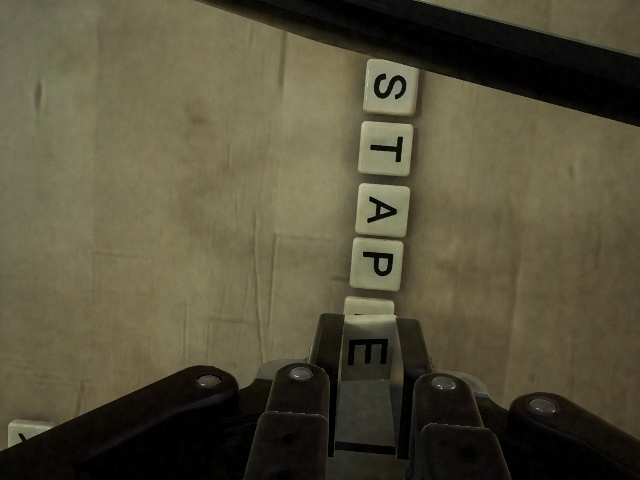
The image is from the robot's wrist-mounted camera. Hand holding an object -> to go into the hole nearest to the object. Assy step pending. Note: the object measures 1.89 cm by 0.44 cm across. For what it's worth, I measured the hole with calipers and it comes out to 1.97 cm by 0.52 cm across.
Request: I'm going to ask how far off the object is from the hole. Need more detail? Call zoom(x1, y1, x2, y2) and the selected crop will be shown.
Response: zoom(270, 260, 490, 480)
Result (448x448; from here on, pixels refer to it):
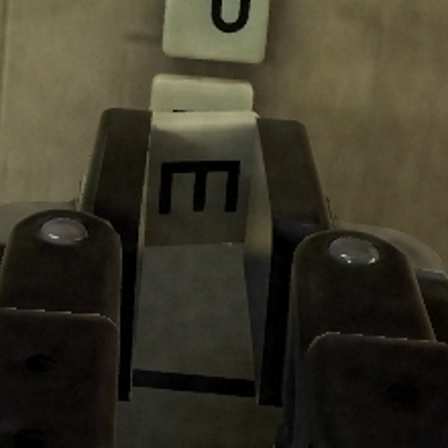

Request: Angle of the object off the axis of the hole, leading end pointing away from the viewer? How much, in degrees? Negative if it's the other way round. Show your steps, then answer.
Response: If it were straight, the object would be seen about 69° from end-on
It's seen about 60° from end-on
Its tail end leans 69 - 60 = 9° toward the viewer, so its leading end points away from the viewer
Answer: 9

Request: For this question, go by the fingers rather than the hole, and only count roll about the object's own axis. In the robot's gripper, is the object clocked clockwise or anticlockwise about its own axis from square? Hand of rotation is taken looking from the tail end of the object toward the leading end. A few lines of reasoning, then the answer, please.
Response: Across its leading end, its midline runs from (124, 242) to (253, 237)
Square in the fingers, that would run from (123, 234) to (255, 245)
So it's rolled about 13° anticlockwise
Answer: Anticlockwise

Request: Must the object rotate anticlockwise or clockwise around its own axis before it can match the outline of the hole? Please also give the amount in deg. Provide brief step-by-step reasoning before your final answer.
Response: Across its leading end, its midline runs from (124, 242) to (253, 237)
Matched to the hole, that would run from (123, 235) to (255, 244)
So it's rolled about 12° anticlockwise
Answer: 12° clockwise
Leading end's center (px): (189, 239)
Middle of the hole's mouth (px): (195, 383)
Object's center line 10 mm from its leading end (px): (194, 176)
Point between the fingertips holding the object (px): (195, 183)
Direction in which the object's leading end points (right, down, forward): [-0.05, 0.96, 0.29]
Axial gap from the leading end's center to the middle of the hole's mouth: 21.4 mm
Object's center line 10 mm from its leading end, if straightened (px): (195, 171)
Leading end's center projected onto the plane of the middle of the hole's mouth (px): (176, 381)
